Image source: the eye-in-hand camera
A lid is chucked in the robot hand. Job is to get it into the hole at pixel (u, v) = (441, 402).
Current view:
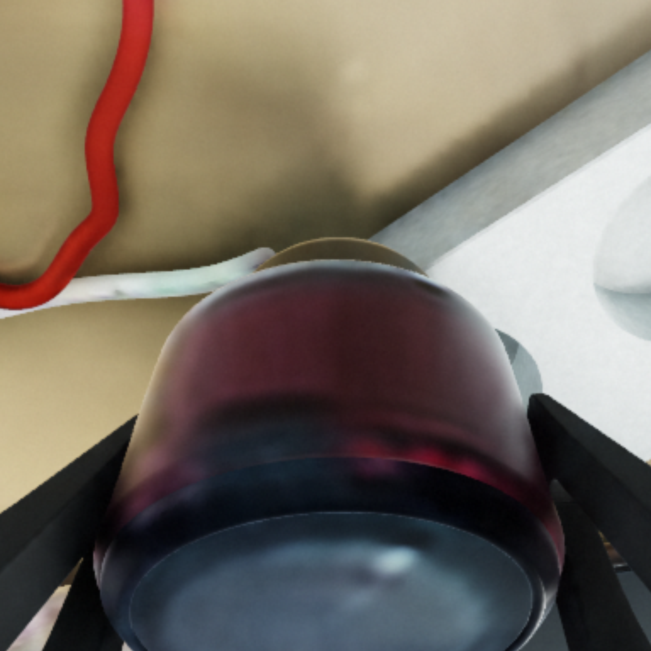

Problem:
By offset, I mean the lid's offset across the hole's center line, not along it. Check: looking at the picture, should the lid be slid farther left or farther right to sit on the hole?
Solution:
Farther right
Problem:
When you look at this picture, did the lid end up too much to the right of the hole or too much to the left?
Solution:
left
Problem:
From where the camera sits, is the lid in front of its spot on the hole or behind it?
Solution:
in front
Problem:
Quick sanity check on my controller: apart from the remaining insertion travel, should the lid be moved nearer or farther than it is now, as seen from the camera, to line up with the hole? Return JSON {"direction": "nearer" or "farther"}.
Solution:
{"direction": "farther"}
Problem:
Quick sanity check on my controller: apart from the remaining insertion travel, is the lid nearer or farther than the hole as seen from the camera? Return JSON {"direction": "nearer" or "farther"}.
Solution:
{"direction": "nearer"}
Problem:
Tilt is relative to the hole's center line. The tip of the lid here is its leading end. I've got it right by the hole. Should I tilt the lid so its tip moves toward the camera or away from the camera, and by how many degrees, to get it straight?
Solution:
Tip away from the camera, 4°
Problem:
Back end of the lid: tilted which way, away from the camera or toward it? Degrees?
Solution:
Away from the camera, 4°
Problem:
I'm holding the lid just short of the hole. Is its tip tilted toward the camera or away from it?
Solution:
Toward the camera.
